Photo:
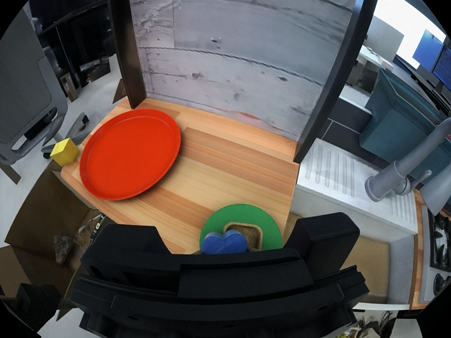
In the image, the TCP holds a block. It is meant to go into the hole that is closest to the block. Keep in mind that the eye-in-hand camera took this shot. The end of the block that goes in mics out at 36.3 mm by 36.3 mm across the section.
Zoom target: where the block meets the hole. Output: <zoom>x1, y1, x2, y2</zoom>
<zoom>170, 200, 290, 320</zoom>
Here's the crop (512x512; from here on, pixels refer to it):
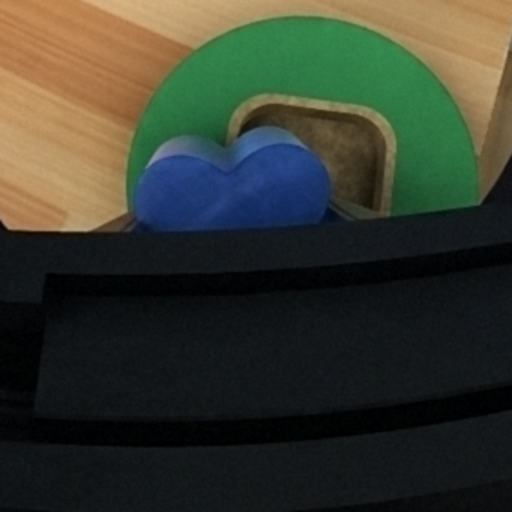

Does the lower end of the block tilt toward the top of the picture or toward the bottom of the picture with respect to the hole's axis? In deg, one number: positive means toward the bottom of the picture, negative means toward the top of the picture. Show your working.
Lower end at [232, 206]
20 mm back along its center line: [234, 223]
If it were straight, that would be at [236, 195]
The difference has a component of 27.9 px toward the bottom of the picture
At about 4.69 px/mm, that's 27.9 / 4.69 = 5.9 mm
Its tail end leans asin(5.9 / 20) = 17° that way, so its lower end points toward the top of the picture
Final answer: -17

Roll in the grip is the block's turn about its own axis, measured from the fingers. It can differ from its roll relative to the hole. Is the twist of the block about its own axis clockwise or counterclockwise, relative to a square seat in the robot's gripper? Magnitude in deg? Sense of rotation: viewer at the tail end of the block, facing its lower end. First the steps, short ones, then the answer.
Across its lower end, its midline runs from [154, 213] to [310, 196]
Square in the fingers, that would run from [154, 208] to [311, 201]
So it's rolled about 3° counterclockwise
Final answer: 3° counterclockwise

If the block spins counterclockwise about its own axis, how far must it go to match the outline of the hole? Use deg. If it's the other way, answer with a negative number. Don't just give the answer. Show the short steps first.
Across its lower end, its midline runs from [154, 213] to [310, 196]
Matched to the hole, that would run from [155, 192] to [310, 217]
So it's rolled about 16° counterclockwise
Final answer: -16

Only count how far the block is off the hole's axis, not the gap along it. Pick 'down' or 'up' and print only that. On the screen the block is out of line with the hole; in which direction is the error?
down

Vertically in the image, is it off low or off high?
Low

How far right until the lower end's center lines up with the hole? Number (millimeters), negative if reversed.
18.5

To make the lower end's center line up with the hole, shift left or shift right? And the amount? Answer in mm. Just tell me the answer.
18.5 mm right

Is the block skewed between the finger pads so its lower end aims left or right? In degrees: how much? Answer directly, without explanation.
0°
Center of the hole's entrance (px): [307, 181]
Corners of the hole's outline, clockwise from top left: [243, 97], [389, 118], [374, 263], [219, 244]
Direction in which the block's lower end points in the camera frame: [-0.02, 0.25, 0.97]
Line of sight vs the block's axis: 11°
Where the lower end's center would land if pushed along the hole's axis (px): [231, 209]
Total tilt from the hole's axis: 17°
